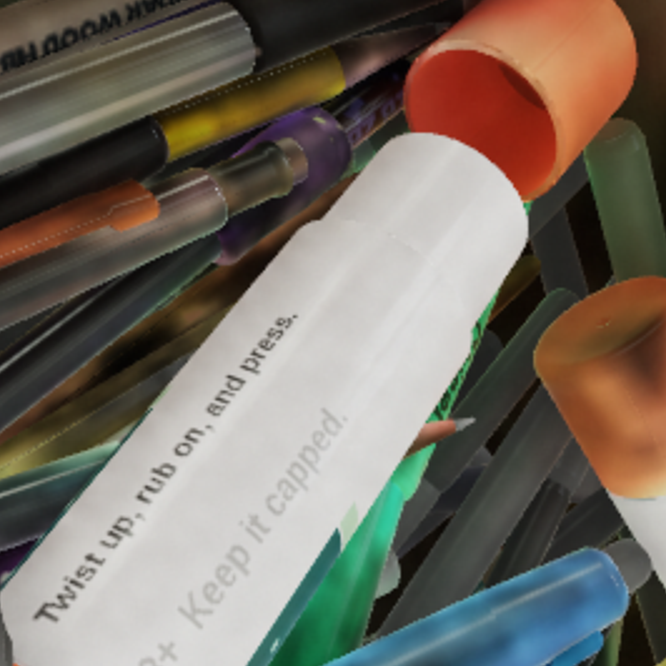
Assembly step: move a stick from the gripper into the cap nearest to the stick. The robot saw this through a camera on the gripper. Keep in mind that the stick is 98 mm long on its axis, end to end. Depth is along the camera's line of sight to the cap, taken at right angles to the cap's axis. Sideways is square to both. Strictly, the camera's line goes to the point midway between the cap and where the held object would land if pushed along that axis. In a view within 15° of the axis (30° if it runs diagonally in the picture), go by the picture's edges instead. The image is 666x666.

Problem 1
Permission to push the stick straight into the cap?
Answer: No. Tilt the stick's back end 5.4° to the left, pivoting on its leading end. Shift the stick 4.3 mm to the left. Then slide it straight in.
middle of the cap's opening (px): (480, 126)
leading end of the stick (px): (448, 204)
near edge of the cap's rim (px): (526, 78)
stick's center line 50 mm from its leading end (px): (239, 487)
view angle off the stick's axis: 50.1°
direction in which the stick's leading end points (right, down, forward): [0.49, -0.68, 0.54]
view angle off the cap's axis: 44.2°
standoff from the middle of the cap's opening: 14.9 mm
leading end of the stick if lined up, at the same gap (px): (425, 182)
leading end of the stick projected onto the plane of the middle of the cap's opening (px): (502, 147)
